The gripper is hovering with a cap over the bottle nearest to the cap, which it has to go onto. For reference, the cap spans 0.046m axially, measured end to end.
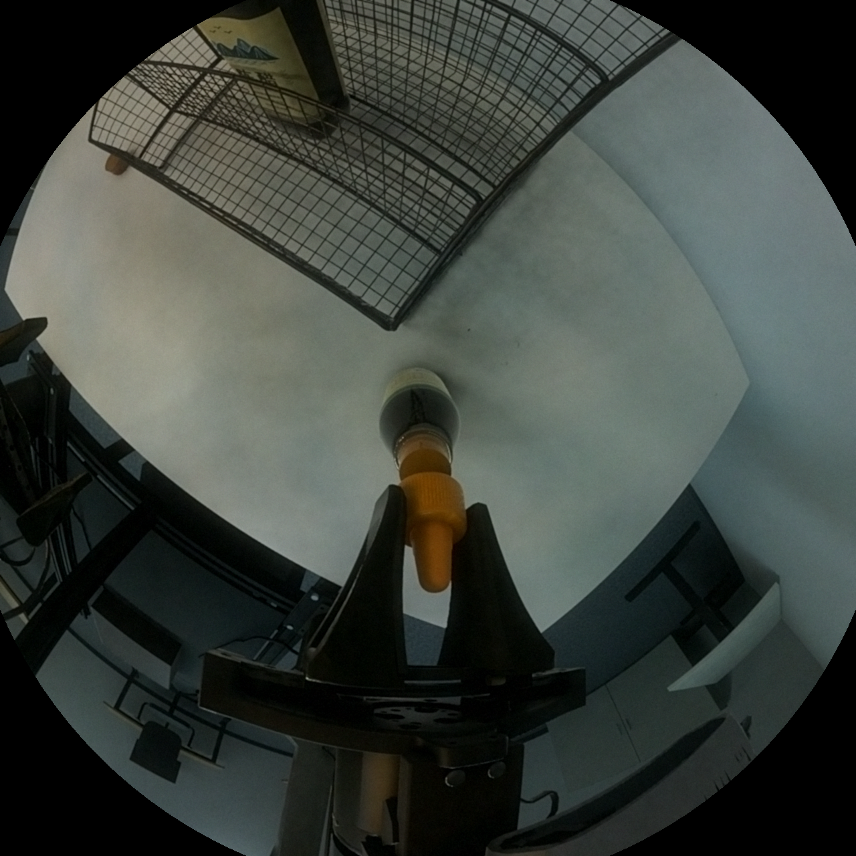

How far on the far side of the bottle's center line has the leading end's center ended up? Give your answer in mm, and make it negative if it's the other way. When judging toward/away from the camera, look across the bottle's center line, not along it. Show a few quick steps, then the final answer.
Leading end at (428, 495), bottle at (425, 473)
Gap along the axis ≈ 13.6 mm
Pushed straight on, it lands at (426, 481)
Its miss has a component of 8.3 px away from the camera
Scale that way ≈ 1.82 px/mm
Offset = 8.3 / 1.82 = 4.6 mm
So: +4.6
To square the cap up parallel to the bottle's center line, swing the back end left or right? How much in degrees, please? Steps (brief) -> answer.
Leading end at (428, 495)
30 mm back along its center line: (432, 554)
If it were straight, that would be at (433, 538)
The difference has a component of 3.0 px left
At about 2.67 px/mm, that's 3.0 / 2.67 = 1.1 mm
Its back end leans asin(1.1 / 30) = 2° that way, so its leading end points right
So: right, 2°
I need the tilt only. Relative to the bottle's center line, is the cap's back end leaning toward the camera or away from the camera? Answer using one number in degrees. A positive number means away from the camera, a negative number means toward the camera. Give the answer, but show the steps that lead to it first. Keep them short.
If it were straight, the cap would be seen about 32° from end-on
It's seen about 50° from end-on
Its back end leans 50 - 32 = 18° away from the camera, so its leading end points toward the camera
So: +18
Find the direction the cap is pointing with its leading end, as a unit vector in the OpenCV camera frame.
[-0.06, -0.61, 0.79]
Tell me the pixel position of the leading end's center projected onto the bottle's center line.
(427, 487)
